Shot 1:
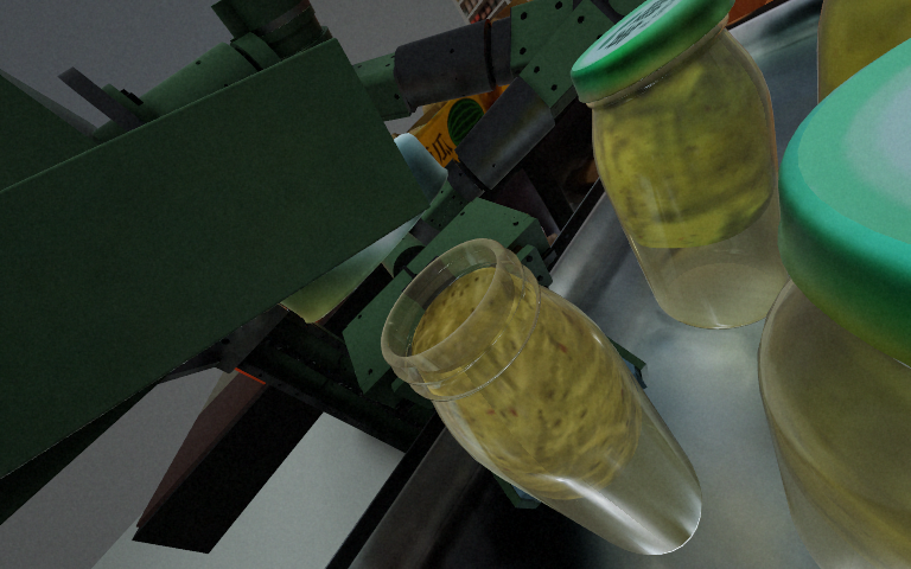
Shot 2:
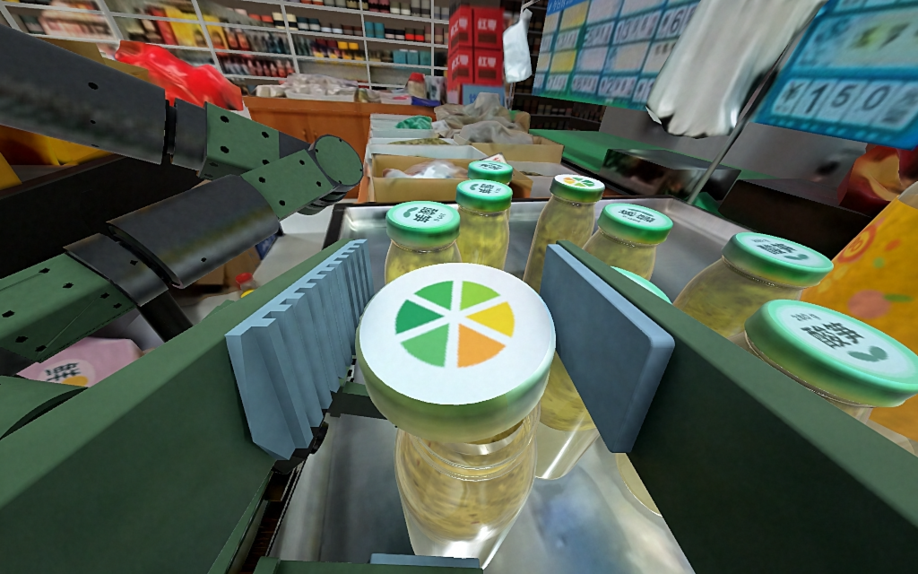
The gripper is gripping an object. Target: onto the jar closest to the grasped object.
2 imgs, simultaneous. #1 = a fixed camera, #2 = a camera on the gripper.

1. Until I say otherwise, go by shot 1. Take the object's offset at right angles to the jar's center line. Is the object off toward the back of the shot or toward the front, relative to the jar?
Toward the back
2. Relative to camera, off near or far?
Far
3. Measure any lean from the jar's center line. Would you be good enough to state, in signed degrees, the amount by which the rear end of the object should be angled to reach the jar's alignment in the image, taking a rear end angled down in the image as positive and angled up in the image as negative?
-2°
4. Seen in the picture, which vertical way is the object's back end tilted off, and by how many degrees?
Down, 2°
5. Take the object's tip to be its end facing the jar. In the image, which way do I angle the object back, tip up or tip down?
Tip down
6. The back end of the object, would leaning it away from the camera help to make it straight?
No
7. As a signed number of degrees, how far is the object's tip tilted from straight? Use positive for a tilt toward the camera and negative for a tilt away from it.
+4°
